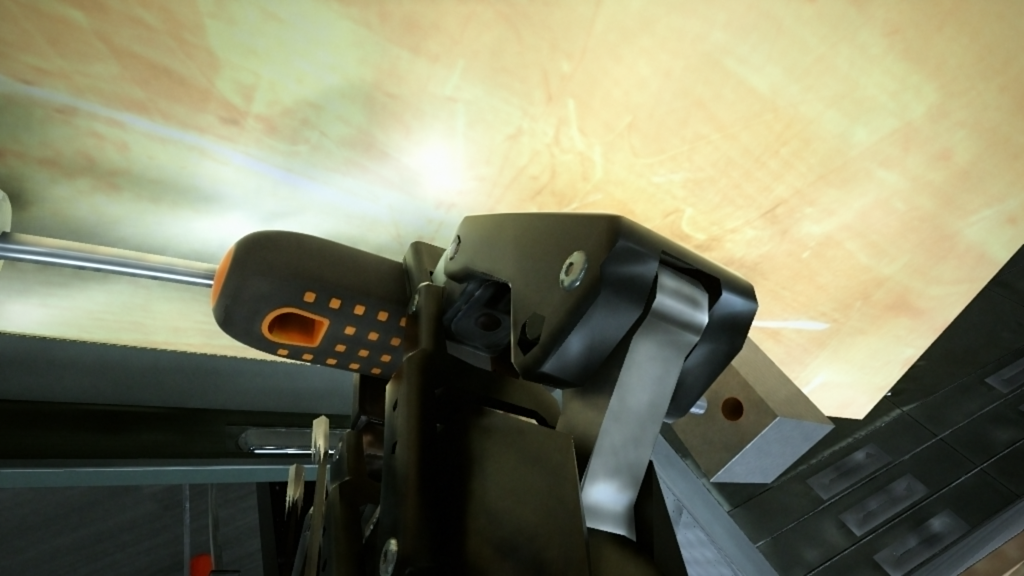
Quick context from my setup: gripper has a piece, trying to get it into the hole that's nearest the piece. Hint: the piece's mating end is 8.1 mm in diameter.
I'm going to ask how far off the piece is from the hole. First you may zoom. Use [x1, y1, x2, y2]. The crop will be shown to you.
[670, 360, 770, 460]
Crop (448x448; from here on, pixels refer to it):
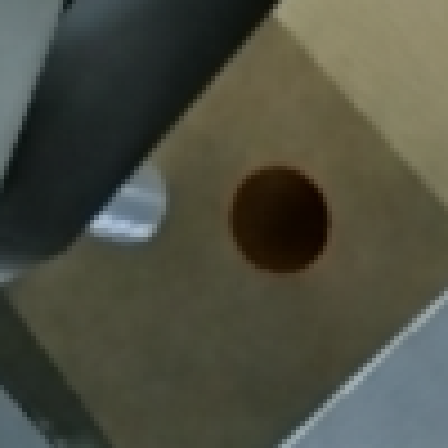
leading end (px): (134, 200)
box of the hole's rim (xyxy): [230, 167, 329, 273]
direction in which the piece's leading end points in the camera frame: [0.82, 0.28, 0.49]
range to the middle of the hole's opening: 25.9 cm
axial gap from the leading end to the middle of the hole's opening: 21 mm
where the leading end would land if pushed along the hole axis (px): (258, 220)
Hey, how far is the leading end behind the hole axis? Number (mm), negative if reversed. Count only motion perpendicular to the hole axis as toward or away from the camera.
2
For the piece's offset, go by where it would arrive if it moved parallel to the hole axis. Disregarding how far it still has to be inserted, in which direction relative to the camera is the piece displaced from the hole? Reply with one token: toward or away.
away
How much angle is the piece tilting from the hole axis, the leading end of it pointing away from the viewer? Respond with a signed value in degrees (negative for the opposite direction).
-6
